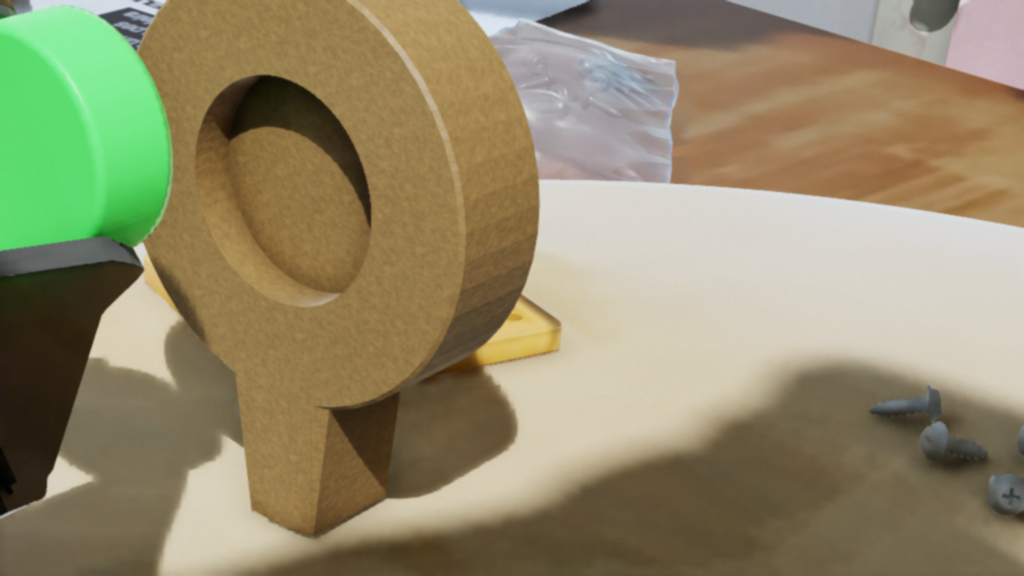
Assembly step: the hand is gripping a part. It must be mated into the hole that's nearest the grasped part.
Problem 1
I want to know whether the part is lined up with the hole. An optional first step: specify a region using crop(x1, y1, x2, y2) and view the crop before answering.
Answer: crop(0, 0, 520, 520)
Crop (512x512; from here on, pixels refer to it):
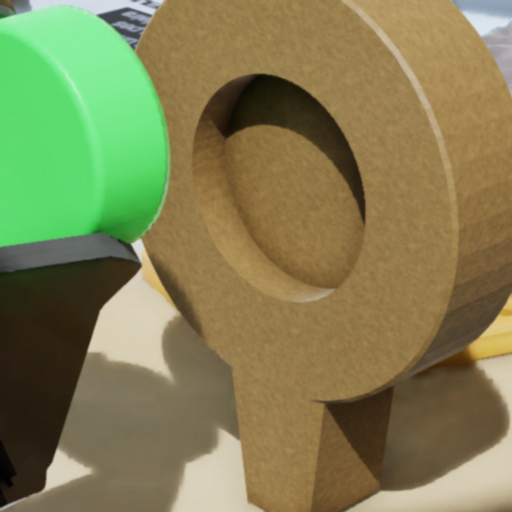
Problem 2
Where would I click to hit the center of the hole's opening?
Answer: x=275, y=189
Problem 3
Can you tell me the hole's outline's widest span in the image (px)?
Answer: 235
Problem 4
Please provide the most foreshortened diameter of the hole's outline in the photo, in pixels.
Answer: 163
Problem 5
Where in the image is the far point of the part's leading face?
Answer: x=13, y=153
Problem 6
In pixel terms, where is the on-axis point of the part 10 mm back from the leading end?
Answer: x=23, y=146
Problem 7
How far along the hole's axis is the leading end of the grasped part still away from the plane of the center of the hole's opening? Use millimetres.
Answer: 31.0 mm
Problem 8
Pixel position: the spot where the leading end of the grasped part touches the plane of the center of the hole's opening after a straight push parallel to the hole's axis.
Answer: x=246, y=83
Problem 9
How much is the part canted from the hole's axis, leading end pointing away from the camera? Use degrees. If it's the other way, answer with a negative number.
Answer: -1
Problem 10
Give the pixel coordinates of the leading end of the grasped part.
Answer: x=83, y=128
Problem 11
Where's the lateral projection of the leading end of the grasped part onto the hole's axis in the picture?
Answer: x=117, y=244
